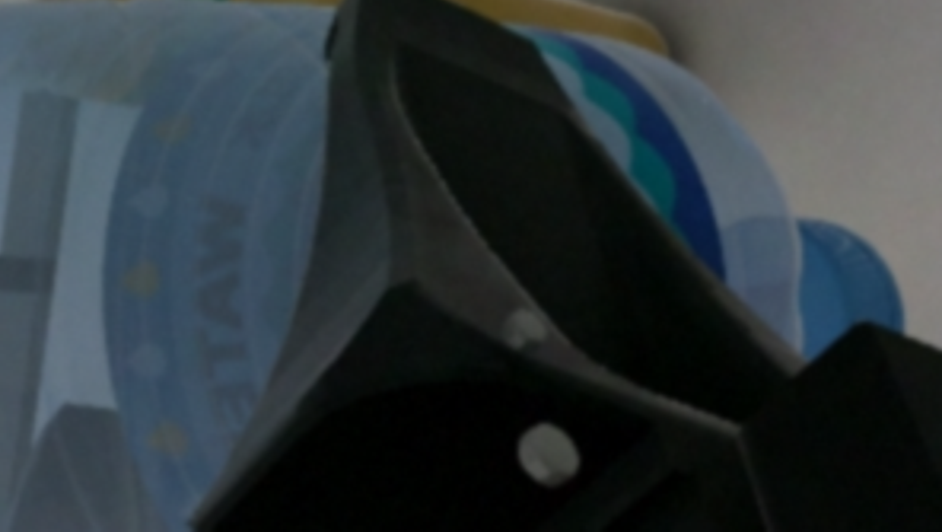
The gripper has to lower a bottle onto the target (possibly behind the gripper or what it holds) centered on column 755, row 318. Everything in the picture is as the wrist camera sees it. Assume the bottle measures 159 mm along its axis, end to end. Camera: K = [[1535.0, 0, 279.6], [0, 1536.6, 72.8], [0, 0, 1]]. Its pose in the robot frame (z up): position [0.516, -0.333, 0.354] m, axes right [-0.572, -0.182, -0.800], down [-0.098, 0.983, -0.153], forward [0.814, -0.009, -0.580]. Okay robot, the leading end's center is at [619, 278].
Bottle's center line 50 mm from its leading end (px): [342, 299]
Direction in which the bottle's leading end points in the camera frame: [0.77, 0.04, 0.64]
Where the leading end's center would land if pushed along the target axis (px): [770, 295]
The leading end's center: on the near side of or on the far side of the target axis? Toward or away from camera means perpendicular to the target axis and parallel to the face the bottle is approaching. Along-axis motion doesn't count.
Near side
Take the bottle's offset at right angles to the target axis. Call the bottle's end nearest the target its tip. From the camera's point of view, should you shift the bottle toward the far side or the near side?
The far side
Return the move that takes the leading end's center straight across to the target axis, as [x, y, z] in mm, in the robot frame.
[1.8, 3.9, 0.0]
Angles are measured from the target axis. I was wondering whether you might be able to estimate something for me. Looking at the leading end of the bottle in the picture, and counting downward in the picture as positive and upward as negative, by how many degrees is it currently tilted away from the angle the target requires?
-7°
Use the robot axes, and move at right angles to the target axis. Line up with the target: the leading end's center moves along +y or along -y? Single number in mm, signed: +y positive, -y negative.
4
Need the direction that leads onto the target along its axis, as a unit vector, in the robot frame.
[0.00, 0.00, -1.00]
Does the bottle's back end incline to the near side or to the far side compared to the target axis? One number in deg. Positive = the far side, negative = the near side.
-4
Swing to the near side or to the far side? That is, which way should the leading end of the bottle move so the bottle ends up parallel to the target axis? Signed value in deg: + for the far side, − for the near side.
-4
